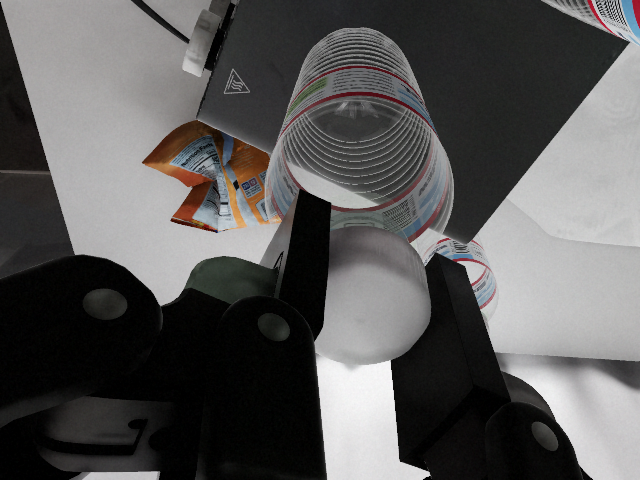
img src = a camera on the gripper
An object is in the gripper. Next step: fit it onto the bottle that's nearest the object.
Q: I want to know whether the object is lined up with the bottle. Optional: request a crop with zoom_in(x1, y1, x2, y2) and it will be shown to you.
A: zoom_in(140, 80, 520, 460)
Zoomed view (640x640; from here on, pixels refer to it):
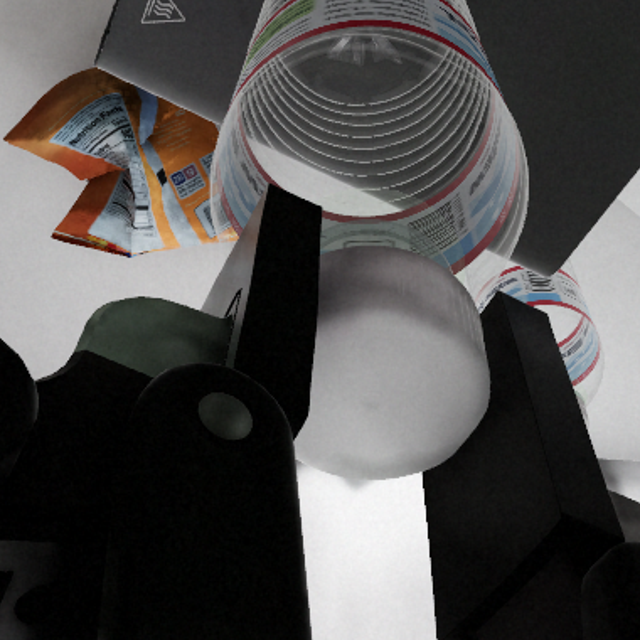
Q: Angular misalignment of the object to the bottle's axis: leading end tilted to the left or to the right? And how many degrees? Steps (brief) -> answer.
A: Leading end at [369, 340]
10 mm back along its center line: [370, 394]
If it were straight, that would be at [369, 394]
The difference has a component of 0.6 px to the right
At about 8.91 px/mm, that's 0.6 / 8.91 = 0.1 mm
Its rear end leans asin(0.1 / 10) = 1° that way, so its leading end points to the left
Answer: left, 1°
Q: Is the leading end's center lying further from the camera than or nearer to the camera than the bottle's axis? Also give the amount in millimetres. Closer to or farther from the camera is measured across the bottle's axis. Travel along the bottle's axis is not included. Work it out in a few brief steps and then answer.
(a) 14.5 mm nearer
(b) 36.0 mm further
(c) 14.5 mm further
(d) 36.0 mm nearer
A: Leading end at [369, 340], bottle at [368, 298]
Gap along the axis ≈ 30.1 mm
Pushed straight on, it lands at [368, 220]
Its miss has a component of 78.1 px nearer to the camera
Scale that way ≈ 5.39 px/mm
Offset = 78.1 / 5.39 = 14.5 mm
Answer: a
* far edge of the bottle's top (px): [369, 366]
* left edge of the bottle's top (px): [282, 299]
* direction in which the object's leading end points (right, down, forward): [0.05, -0.54, 0.84]
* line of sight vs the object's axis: 37°
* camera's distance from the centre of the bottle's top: 13.6 cm
